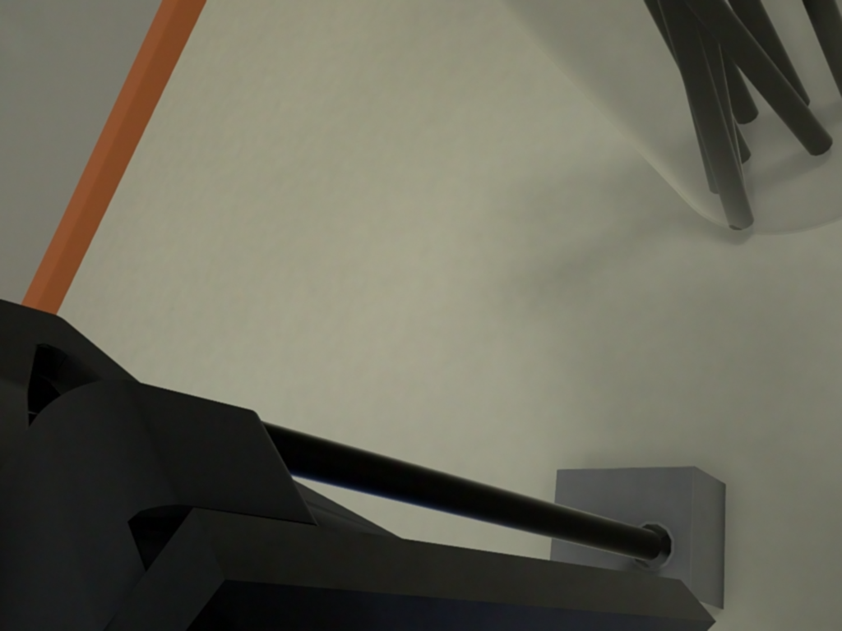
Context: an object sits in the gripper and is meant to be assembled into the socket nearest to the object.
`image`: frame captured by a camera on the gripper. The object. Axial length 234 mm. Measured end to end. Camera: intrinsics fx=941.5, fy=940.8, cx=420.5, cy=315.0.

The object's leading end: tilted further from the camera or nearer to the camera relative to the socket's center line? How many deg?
Nearer, 4°

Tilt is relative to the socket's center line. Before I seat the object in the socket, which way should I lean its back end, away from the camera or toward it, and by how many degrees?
Toward the camera, by 4 degrees.

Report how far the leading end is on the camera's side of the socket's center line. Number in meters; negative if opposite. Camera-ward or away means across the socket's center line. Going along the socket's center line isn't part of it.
0.0046

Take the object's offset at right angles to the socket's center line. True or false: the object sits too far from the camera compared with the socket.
False

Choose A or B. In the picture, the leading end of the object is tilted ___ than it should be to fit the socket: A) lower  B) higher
B

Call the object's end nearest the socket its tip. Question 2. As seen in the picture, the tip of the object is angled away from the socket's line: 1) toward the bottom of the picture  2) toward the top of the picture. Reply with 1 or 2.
2

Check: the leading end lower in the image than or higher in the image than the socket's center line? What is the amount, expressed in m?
Lower, 0.0002 m

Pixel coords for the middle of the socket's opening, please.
x=651, y=545

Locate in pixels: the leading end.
x=648, y=545

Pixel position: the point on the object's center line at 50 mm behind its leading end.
x=544, y=518

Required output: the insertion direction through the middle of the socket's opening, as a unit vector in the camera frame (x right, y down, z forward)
[0.61, 0.35, 0.71]

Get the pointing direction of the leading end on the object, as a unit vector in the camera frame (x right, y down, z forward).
[0.69, 0.30, 0.66]

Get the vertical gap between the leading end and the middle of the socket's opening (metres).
0.0108 m

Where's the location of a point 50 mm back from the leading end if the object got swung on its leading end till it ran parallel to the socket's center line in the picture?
x=559, y=510

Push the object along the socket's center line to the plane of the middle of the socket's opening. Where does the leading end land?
x=664, y=551

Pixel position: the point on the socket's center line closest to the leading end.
x=634, y=539

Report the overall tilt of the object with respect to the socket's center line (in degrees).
6°
